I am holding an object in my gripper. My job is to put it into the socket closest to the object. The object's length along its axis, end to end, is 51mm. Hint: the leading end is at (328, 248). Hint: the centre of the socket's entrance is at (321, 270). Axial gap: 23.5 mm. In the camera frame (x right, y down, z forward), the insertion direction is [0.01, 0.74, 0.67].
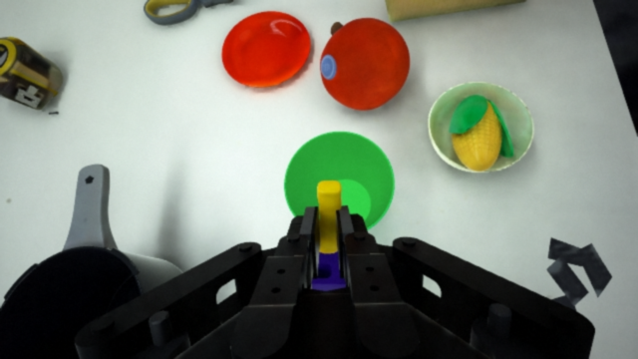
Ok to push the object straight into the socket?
No. Move the object 0.4 cm to the left and 0.2 cm toward the viewer. Then slide it straight in.
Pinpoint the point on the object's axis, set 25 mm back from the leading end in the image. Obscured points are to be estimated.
(328, 221)
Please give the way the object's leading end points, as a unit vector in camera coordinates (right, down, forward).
[0.01, 0.75, 0.66]
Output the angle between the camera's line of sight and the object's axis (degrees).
36°
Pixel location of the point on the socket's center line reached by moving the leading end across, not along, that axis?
(321, 250)
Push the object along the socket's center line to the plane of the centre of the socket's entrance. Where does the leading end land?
(327, 268)
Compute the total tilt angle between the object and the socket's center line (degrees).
1°
